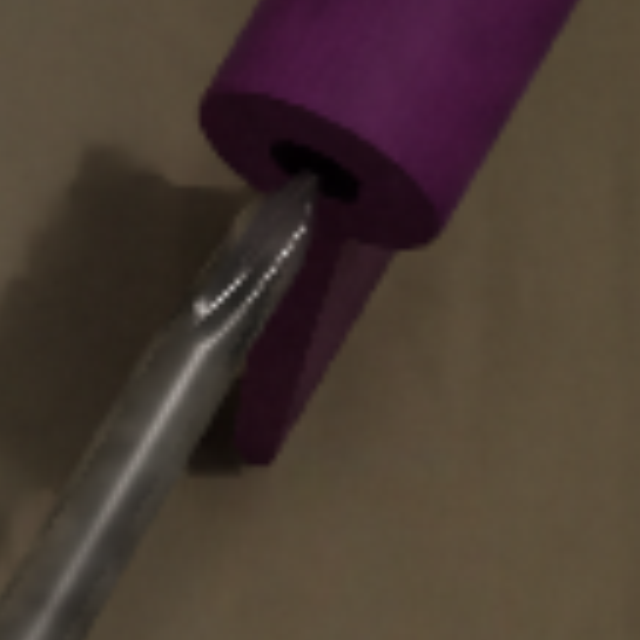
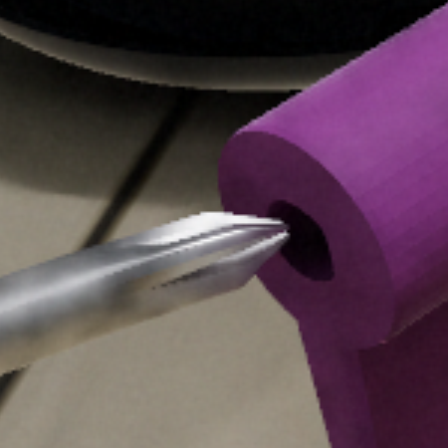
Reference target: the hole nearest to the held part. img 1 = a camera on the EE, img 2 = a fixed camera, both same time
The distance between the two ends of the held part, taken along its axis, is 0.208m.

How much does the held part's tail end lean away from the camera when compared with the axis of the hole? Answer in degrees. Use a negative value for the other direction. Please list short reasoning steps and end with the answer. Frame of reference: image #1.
If it were straight, the held part would be seen about 69° from end-on
It's seen about 54° from end-on
Its tail end leans 69 - 54 = 15° towards the camera, so its leading end points away from the camera
Answer: -15

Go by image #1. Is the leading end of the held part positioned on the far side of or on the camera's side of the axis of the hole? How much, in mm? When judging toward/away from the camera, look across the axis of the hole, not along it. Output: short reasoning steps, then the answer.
Image #1: leading end at [310, 177], hole at [317, 172]
Image #2: leading end at [282, 229], hole at [300, 241]
Let g be the gap along the axis, d the offset away from image #1's camera, and s the offset to the right in image #1
s ≈ -0.2 mm
In image #1 it looks 0.5 mm out along the axis: 0.93 g + 0.36 d = 0.5
In image #2 it looks -1.3 mm across the axis (down is positive): 0.7 d + 0.71 s = -1.3
Solving: g = 1.2 mm, d = -1.7 mm
Answer: camera's side, 1.7 mm

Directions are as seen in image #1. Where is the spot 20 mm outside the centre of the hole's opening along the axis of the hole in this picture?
[157, 441]

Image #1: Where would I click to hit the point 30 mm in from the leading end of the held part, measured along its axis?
[91, 547]

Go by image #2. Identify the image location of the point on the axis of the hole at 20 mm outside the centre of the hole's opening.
[61, 395]

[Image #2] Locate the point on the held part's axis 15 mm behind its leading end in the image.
[97, 295]

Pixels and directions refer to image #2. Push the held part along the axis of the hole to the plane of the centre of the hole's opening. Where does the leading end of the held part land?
[295, 221]

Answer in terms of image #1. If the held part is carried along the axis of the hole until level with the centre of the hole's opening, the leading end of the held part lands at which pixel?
[319, 161]
